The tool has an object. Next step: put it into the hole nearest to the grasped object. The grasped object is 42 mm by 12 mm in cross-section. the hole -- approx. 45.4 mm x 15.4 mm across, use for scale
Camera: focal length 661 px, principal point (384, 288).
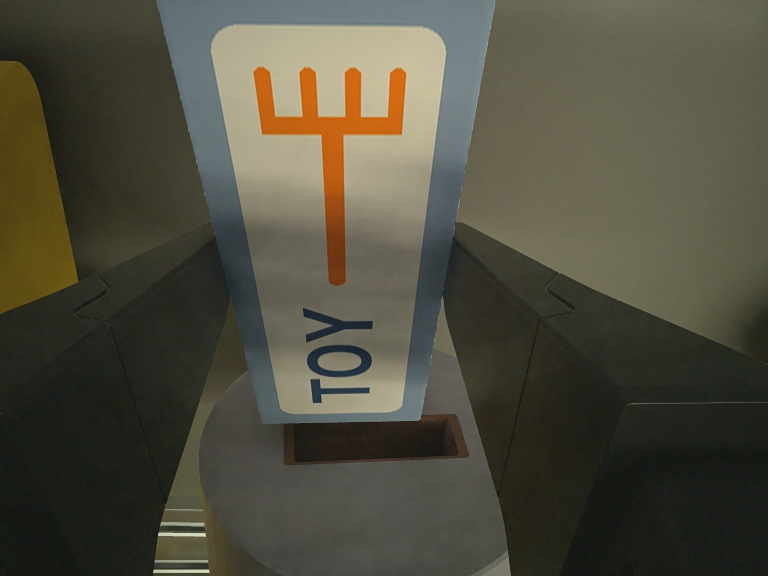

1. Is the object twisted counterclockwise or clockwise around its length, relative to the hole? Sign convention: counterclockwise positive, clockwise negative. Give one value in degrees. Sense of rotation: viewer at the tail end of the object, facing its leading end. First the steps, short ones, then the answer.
Across its leading end, its midline runs from (263, 404) to (419, 401)
Matched to the hole, that would run from (262, 409) to (418, 396)
So it's rolled about 4° clockwise
Answer: -4
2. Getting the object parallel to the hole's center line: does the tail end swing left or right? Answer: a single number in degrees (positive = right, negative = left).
2
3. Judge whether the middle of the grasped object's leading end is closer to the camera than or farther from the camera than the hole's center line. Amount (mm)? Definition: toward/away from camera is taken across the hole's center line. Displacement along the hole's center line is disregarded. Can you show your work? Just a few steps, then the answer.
Leading end at (341, 403), hole at (375, 438)
Gap along the axis ≈ 13.0 mm
Pushed straight in, it lands at (339, 437)
Its miss has a component of 2.2 px closer to the camera
Scale that way ≈ 2.6 px/mm
Offset = 2.2 / 2.6 = 0.8 mm
Answer: 0.8 mm closer
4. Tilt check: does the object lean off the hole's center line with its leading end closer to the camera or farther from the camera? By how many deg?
20° farther
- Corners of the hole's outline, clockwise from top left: (293, 421), (447, 416), (459, 455), (294, 462)
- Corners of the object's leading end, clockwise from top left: (264, 384), (417, 382), (420, 421), (261, 425)
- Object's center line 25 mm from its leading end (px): (340, 354)
